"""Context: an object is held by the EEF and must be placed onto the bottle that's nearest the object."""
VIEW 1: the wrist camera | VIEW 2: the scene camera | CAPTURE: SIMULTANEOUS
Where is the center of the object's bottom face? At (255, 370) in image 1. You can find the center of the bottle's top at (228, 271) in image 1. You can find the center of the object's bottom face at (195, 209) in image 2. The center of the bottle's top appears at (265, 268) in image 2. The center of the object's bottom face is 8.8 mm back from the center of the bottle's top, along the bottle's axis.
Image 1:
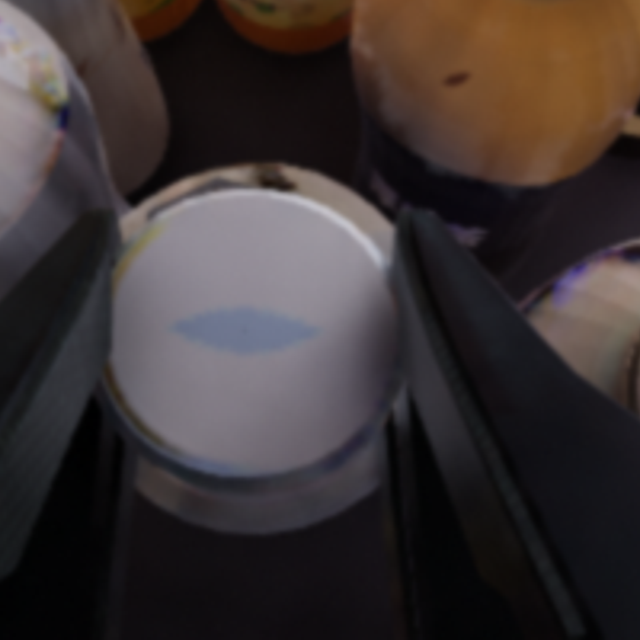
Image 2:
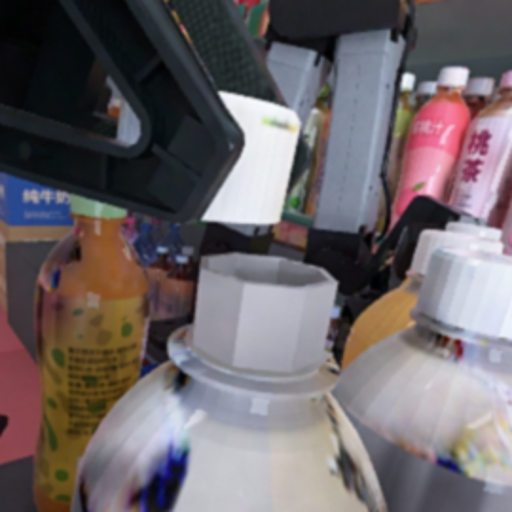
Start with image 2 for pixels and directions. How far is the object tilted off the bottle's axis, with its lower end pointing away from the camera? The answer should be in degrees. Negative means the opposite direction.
0
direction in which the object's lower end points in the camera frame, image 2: [-0.16, 0.93, 0.34]
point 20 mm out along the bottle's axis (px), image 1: (216, 223)
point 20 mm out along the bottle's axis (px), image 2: (284, 153)

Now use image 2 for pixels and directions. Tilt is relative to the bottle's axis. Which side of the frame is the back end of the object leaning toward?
Right

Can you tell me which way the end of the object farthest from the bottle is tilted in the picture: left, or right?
Right
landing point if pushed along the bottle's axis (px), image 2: (190, 256)
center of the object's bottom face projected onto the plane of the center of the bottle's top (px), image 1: (257, 380)
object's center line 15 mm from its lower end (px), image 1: (246, 339)

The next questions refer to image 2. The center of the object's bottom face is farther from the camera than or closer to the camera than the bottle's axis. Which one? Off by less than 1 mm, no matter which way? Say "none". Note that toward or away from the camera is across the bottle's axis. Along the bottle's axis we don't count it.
farther

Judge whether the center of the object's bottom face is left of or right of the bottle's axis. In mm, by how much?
left, 14 mm

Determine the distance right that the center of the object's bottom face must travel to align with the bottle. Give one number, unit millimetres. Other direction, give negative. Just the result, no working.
14
